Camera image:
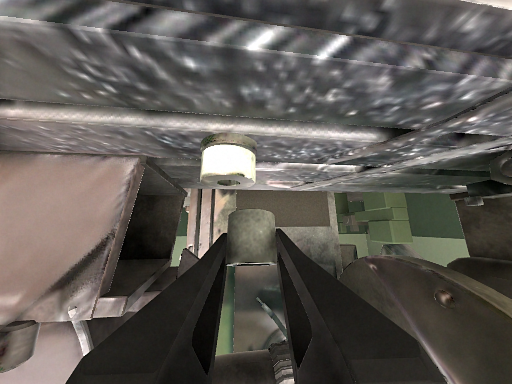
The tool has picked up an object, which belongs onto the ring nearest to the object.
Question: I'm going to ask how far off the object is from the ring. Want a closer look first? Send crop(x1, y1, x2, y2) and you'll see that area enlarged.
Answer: crop(160, 150, 340, 330)
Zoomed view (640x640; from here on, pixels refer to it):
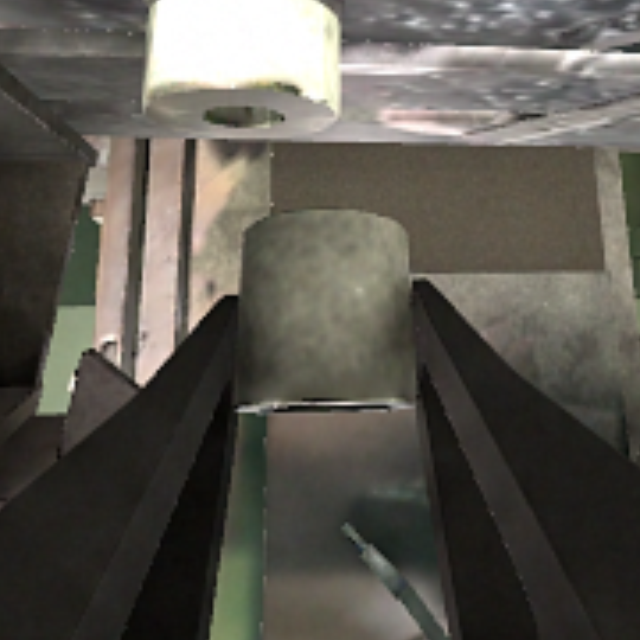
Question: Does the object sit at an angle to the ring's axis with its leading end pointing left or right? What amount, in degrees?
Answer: 1 deg right
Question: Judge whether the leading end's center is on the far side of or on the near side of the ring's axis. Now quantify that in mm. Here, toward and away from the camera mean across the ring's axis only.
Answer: Unclear from this view: somewhere between 2.0 mm to the far side and 14.0 mm to the far side. A closer look or another angle would help.
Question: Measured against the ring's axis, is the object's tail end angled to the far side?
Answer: No
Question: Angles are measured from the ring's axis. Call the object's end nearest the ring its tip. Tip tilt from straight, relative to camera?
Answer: 15° away from the camera.
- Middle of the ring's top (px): (243, 117)
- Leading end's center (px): (324, 236)
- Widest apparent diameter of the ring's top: 199 px
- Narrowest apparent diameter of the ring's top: 52 px
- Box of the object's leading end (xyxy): [242, 206, 405, 259]
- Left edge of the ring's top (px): (143, 115)
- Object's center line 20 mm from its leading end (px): (325, 335)
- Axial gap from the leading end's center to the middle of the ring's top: 24.3 mm
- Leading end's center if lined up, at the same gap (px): (239, 235)
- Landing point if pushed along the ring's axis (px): (324, 123)
